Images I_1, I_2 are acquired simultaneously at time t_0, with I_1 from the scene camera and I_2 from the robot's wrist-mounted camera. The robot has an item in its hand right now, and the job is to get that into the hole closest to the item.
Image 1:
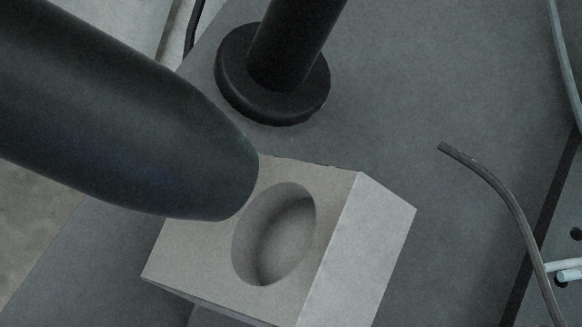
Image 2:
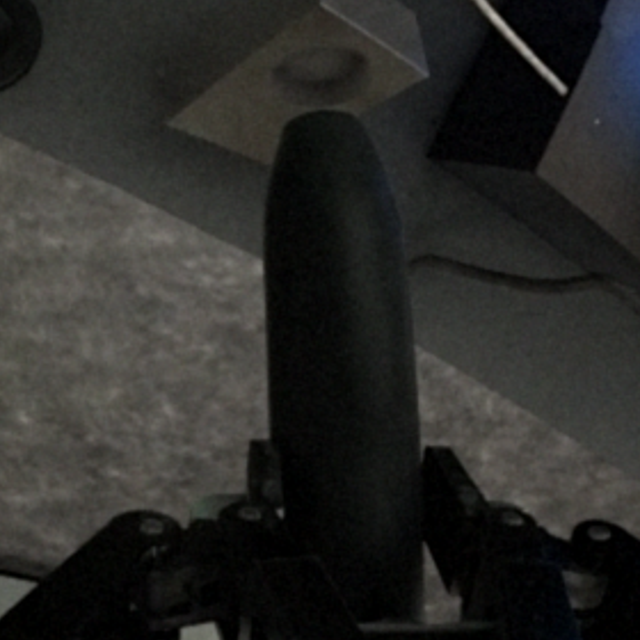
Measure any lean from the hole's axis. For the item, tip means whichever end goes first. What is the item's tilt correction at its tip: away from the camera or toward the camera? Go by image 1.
The tip needs 2° away from the camera.
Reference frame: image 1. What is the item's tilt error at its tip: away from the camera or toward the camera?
The tip is off by 2° toward the camera.
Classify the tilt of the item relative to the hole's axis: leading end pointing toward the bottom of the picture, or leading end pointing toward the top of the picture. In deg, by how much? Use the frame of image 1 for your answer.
Up, 3 deg
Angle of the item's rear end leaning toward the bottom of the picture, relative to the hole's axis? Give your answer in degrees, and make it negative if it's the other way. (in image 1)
+3
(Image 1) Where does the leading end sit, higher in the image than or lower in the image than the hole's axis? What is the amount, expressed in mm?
Higher, 7.0 mm
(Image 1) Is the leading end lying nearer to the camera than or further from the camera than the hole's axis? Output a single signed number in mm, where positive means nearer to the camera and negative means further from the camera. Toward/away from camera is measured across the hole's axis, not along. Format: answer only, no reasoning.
+3.0
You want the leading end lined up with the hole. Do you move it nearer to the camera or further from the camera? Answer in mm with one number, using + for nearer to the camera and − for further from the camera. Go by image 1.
-3.0
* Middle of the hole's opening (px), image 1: (272, 233)
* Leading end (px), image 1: (231, 181)
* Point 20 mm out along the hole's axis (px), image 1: (226, 207)
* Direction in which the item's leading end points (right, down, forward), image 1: [0.70, 0.37, 0.61]
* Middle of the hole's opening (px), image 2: (320, 77)
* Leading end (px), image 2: (323, 128)
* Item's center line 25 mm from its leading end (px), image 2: (330, 206)
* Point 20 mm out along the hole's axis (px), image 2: (326, 127)
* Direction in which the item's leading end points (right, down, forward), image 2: [-0.03, -0.99, 0.12]
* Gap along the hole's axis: 25.2 mm
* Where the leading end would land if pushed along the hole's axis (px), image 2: (315, 62)
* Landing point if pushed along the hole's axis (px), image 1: (289, 216)
